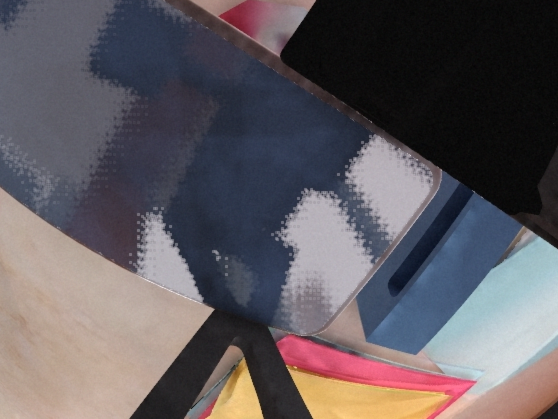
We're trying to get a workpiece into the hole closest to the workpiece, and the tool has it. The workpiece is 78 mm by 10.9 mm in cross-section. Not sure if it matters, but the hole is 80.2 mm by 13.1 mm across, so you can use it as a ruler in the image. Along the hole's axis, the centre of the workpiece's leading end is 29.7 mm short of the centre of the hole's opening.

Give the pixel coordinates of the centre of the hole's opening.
[442, 222]

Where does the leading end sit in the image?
[376, 261]

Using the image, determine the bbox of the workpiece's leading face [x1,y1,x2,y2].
[321, 173, 443, 330]

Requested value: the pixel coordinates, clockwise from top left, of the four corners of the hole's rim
[487, 140], [503, 147], [392, 300], [386, 283]

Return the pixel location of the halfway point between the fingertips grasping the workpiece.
[298, 225]

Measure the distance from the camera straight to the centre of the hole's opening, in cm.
14.5 cm

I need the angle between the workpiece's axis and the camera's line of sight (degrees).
55

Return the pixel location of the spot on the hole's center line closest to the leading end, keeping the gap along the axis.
[386, 192]

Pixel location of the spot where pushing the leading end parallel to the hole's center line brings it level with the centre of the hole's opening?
[441, 288]

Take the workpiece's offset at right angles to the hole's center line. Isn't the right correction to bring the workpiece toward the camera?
No

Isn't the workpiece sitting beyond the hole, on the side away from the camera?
No

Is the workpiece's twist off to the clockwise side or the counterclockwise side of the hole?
clockwise

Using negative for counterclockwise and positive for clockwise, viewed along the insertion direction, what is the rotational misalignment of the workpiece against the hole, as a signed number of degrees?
+2°

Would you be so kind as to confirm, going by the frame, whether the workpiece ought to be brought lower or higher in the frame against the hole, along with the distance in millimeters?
Higher, 23.8 mm

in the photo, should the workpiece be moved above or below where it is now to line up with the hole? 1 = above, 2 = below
1

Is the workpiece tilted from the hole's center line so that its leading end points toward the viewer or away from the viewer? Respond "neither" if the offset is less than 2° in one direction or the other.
away

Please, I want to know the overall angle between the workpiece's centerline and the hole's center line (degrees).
9
